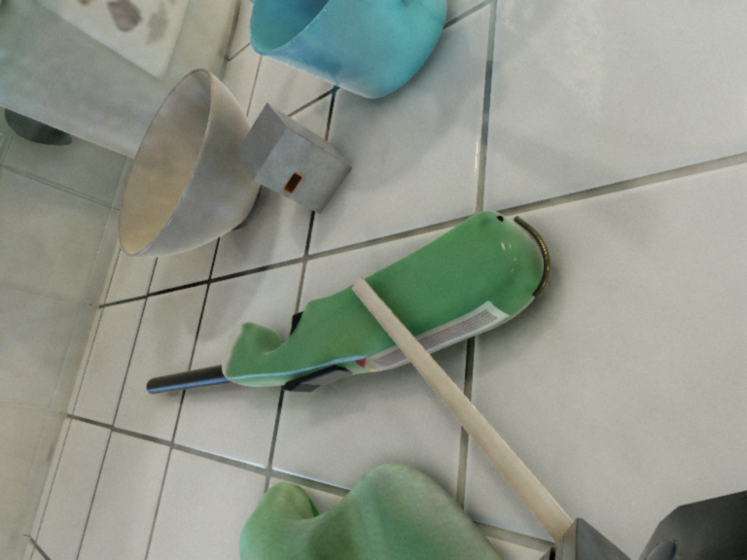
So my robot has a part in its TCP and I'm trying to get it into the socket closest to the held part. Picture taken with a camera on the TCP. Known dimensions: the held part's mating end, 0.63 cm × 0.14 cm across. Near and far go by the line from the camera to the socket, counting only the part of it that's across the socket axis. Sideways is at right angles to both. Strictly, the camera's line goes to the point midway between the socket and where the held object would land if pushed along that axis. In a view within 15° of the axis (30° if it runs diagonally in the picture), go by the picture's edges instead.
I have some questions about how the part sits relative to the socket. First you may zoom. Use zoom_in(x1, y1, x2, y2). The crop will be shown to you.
zoom_in(210, 130, 450, 370)
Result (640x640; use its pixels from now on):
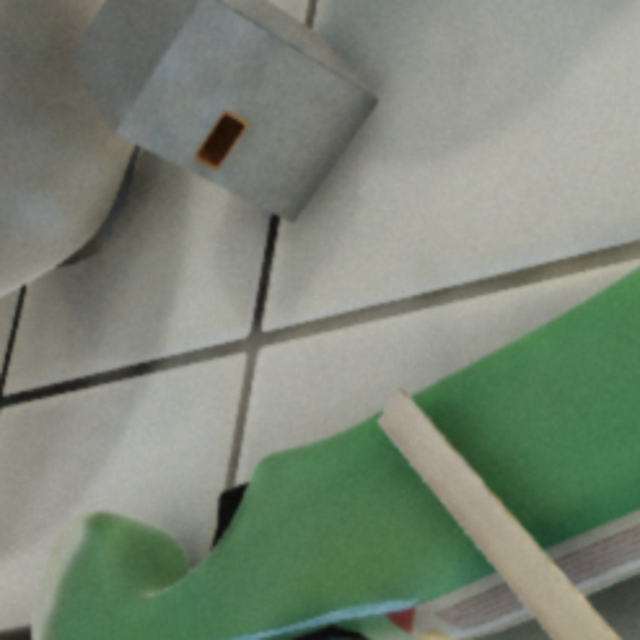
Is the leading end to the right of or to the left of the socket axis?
Left
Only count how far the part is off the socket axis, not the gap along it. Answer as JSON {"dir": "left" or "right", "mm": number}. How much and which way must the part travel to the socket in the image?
{"dir": "right", "mm": 2}
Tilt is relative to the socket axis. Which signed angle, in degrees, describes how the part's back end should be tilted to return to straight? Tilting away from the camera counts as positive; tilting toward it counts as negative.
+6°
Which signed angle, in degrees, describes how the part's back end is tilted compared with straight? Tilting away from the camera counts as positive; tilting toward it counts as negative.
-6°
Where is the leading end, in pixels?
[390, 406]
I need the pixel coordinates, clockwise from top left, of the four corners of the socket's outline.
[224, 113], [245, 125], [217, 167], [196, 155]
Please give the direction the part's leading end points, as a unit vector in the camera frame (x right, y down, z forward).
[-0.43, -0.48, 0.76]
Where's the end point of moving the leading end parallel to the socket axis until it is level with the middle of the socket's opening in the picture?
[212, 146]
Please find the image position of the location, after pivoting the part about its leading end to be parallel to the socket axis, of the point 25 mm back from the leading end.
[464, 514]
